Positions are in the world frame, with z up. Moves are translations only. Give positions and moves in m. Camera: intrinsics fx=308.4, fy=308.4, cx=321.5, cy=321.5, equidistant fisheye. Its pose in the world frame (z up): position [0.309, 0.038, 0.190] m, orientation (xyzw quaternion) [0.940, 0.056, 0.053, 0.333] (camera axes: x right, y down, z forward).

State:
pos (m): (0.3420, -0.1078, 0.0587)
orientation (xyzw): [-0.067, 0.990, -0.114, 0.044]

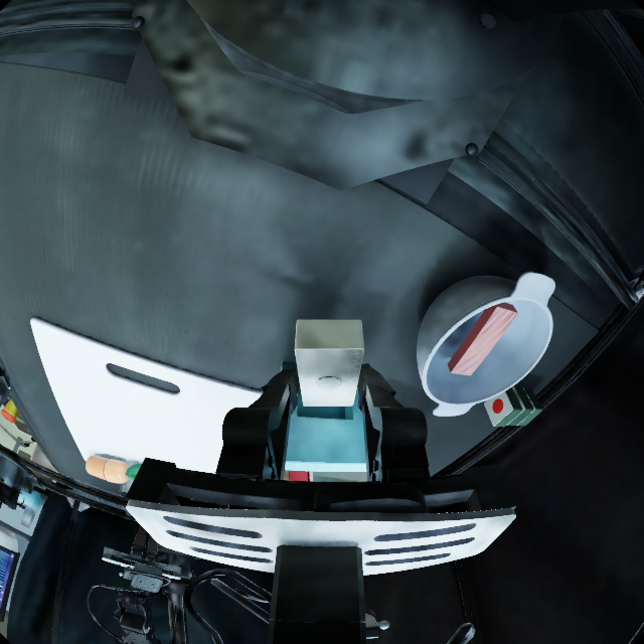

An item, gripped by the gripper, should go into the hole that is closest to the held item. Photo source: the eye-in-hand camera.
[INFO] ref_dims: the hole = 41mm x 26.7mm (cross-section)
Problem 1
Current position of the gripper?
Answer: (0.3420, -0.1078, 0.0587)

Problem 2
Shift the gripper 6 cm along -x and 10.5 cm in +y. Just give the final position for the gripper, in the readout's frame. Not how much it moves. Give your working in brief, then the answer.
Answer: Now at (0.3420, -0.1078, 0.0587)
Move by (-0.0600, 0.1050, 0.0000)
x: 0.3420 - 0.0600 = 0.2820
y: -0.1078 + 0.1050 = -0.0028
z: 0.0587 + 0.0000 = 0.0587
=> (0.2820, -0.0028, 0.0587)

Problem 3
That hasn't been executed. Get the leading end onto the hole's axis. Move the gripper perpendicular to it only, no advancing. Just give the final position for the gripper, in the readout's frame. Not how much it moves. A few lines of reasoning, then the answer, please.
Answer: Now at (0.3420, -0.1078, 0.0587)
Move by (-0.0006, -0.0007, 0.0033)
x: 0.3420 - 0.0006 = 0.3414
y: -0.1078 - 0.0007 = -0.1085
z: 0.0587 + 0.0033 = 0.0620
=> (0.3414, -0.1085, 0.0620)
